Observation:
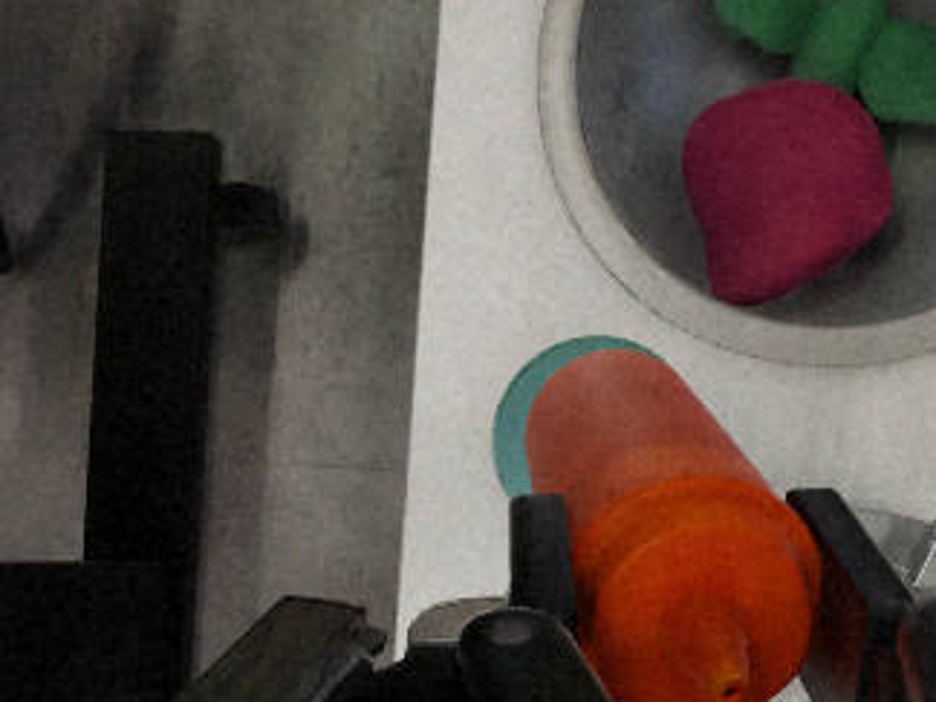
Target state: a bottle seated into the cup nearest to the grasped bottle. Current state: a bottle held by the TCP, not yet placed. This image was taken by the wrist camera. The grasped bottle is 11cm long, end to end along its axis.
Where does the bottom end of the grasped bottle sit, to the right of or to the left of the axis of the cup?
right
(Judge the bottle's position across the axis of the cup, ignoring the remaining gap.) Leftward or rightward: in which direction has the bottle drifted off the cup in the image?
Rightward
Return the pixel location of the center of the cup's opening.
(594, 440)
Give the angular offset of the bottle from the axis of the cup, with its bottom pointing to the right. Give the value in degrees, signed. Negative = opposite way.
-10
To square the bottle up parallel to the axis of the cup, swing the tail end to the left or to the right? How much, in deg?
left, 10 degrees
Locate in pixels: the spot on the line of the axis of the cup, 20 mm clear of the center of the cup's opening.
(587, 430)
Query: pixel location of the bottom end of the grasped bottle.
(611, 435)
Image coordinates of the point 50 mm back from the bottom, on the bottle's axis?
(651, 521)
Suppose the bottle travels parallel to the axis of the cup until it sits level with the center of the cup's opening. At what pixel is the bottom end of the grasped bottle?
(622, 455)
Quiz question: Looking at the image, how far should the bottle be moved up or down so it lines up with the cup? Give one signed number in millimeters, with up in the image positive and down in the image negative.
+3.5 mm
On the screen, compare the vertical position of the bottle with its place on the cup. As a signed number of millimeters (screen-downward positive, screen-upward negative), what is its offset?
+3.5 mm
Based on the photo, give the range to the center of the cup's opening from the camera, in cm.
27.6 cm
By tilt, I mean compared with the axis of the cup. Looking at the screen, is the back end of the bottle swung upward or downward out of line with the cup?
downward
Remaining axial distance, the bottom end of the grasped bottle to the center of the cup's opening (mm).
Unclear from nearly end-on: about 35 to 63 mm. A side view would help.
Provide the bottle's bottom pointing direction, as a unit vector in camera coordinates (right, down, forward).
[-0.02, -0.40, 0.92]
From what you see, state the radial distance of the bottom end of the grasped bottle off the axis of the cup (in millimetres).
7.3 mm
